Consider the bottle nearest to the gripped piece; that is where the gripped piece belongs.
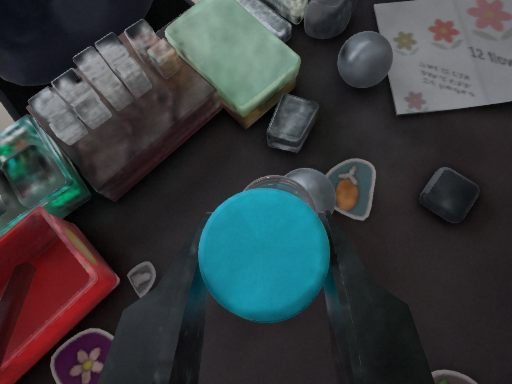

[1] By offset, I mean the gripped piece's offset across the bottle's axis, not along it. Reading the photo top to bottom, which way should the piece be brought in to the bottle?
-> Toward the top

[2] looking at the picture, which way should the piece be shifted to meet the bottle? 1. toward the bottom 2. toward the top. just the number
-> 2
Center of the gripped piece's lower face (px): (266, 258)
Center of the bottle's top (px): (274, 211)
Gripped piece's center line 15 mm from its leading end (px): (263, 250)
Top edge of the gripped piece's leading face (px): (265, 201)
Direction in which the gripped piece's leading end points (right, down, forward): [0.07, 0.31, 0.95]
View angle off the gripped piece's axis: 7°
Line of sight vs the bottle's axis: 14°
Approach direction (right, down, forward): [0.07, 0.31, 0.95]
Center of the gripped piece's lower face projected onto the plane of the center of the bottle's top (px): (267, 262)
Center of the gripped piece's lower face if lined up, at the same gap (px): (273, 203)
